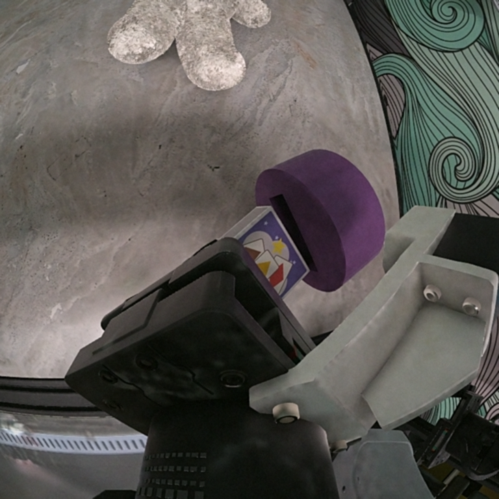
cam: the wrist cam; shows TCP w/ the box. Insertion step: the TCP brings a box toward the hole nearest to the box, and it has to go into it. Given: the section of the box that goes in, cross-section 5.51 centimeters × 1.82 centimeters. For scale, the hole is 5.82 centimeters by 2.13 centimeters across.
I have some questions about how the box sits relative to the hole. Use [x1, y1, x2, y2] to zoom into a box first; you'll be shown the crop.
[210, 140, 360, 290]
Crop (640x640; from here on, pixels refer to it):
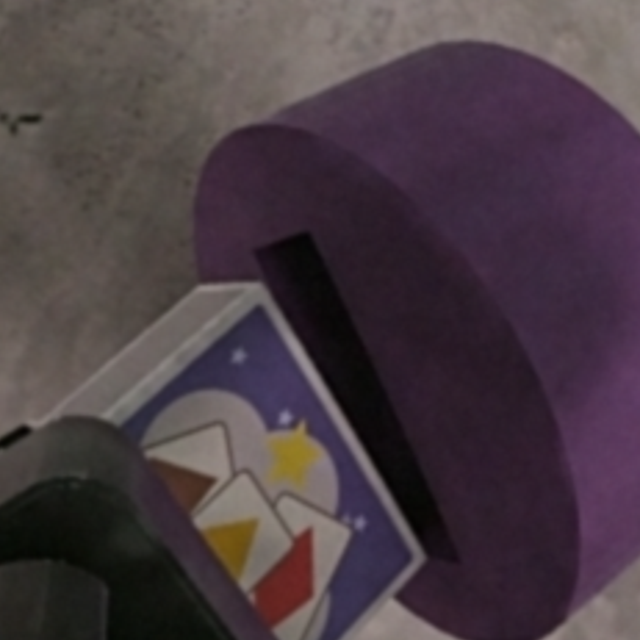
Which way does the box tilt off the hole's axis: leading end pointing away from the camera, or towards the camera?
Away
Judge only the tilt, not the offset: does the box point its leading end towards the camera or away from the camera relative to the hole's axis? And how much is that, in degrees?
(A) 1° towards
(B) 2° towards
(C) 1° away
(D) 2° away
D
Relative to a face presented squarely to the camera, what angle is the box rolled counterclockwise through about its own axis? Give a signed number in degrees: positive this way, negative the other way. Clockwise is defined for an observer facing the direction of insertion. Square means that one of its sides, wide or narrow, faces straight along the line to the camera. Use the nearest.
-28
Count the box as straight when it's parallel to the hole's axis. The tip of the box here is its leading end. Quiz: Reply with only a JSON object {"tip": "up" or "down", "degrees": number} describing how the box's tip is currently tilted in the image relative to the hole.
{"tip": "up", "degrees": 11}
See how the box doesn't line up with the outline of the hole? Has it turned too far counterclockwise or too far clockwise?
clockwise
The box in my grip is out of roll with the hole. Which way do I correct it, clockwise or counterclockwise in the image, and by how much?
Counterclockwise, by 9°.
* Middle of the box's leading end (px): [320, 422]
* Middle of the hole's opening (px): [357, 404]
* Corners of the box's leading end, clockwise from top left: [201, 282], [264, 278], [430, 557], [363, 538]
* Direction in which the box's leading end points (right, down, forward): [0.71, -0.65, 0.29]
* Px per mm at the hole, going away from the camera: 2.7
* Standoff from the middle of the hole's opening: 7 mm
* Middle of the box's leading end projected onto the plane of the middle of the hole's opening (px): [355, 400]
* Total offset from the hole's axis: 1 mm
